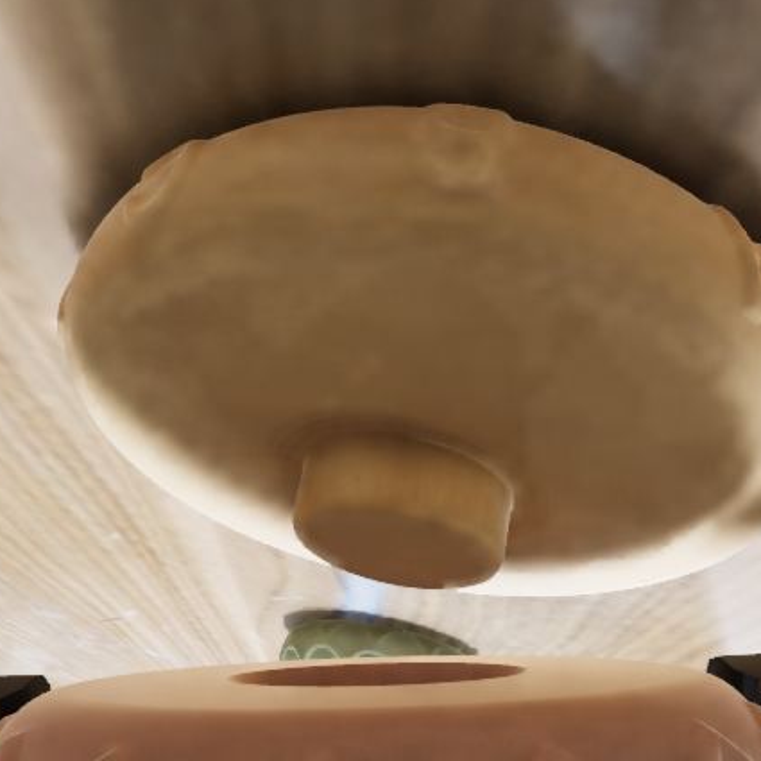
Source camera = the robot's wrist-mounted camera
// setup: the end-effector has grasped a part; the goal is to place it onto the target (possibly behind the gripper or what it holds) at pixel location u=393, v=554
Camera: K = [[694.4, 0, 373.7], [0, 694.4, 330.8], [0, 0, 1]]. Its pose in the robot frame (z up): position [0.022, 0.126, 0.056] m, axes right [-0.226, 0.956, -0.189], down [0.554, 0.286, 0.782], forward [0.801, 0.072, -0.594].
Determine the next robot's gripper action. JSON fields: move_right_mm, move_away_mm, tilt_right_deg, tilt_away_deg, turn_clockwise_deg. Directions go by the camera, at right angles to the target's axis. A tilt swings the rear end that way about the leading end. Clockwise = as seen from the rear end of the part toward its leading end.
{"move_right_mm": -0.5, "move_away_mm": -0.2, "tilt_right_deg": -13, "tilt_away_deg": -15, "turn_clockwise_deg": 0}
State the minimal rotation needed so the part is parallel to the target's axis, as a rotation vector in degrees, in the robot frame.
[15, -12, 0]
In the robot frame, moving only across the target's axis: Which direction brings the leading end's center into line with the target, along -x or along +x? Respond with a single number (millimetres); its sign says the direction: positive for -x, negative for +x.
0.1
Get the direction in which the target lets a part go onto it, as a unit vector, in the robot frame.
[0.00, 0.00, -1.00]
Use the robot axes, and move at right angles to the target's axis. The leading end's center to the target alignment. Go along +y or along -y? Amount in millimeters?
-y, 0.5 mm
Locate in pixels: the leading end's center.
[377, 672]
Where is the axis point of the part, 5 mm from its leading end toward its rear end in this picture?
[378, 724]
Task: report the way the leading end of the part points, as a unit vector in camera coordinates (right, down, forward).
[-0.03, -0.92, 0.38]
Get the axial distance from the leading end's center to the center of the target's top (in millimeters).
13.0 mm
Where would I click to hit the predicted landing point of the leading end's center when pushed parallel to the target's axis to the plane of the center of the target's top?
[397, 556]
